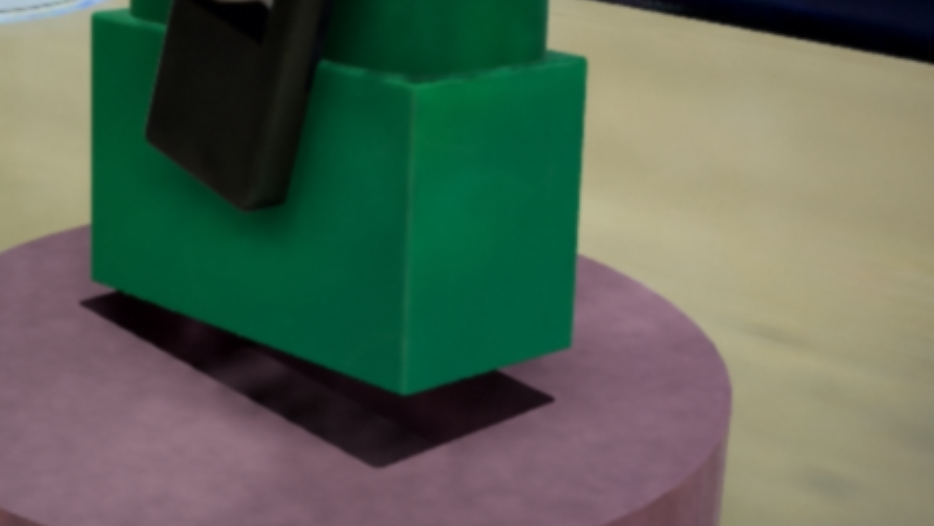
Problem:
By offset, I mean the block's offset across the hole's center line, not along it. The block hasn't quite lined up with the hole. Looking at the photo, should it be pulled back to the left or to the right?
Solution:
It should be pulled back to the left.
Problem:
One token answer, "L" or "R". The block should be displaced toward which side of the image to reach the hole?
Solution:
L
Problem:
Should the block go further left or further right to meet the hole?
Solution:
left
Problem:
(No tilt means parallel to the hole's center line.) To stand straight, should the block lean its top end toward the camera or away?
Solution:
toward
